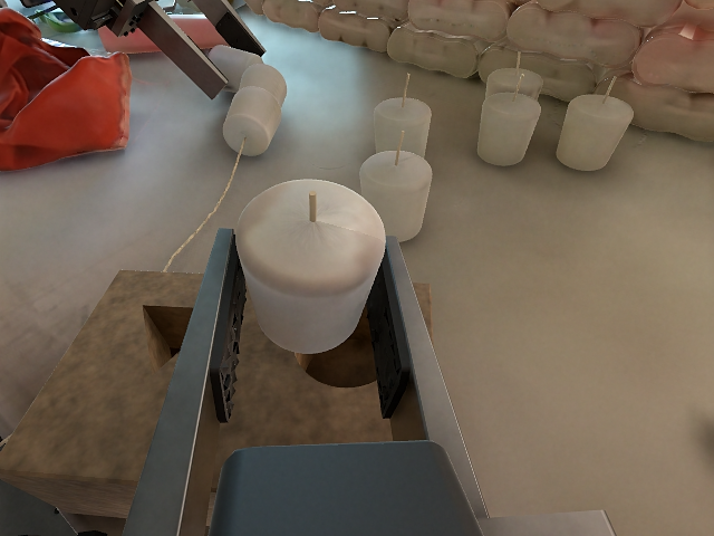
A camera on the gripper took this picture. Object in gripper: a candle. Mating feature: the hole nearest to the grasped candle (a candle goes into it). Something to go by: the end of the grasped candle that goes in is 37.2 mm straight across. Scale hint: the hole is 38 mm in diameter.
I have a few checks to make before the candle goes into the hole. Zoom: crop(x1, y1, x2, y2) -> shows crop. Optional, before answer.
crop(100, 90, 470, 460)
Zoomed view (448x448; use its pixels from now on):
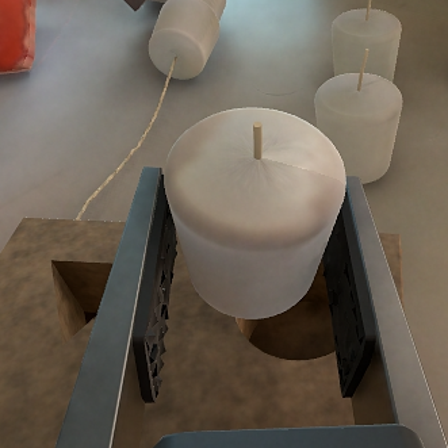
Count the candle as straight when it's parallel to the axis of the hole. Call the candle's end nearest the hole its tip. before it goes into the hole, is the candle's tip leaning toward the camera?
no
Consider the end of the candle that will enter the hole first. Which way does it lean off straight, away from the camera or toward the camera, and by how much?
Away from the camera, 7.8°
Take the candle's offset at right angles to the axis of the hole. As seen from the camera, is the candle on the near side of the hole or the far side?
far
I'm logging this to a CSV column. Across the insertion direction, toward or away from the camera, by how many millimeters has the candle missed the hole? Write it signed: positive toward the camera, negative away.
-3
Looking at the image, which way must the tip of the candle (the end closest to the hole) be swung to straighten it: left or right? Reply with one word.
right
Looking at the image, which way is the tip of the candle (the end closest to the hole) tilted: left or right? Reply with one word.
left
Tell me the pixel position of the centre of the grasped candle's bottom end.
[252, 264]
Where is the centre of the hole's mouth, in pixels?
[300, 299]
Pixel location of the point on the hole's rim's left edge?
[234, 309]
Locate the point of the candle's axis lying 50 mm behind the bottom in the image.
[259, 127]
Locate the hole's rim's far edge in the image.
[292, 249]
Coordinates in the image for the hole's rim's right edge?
[365, 290]
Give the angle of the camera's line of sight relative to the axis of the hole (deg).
34.3°
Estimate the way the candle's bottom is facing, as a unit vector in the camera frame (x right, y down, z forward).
[-0.12, 0.60, 0.79]
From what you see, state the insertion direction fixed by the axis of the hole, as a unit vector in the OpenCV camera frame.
[0.03, 0.69, 0.72]
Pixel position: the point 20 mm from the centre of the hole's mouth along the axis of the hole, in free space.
[296, 255]
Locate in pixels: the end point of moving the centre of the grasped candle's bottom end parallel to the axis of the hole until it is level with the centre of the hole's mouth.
[258, 295]
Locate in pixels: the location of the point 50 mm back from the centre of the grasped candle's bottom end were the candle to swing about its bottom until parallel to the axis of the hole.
[224, 107]
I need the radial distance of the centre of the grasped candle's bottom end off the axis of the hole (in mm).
12 mm
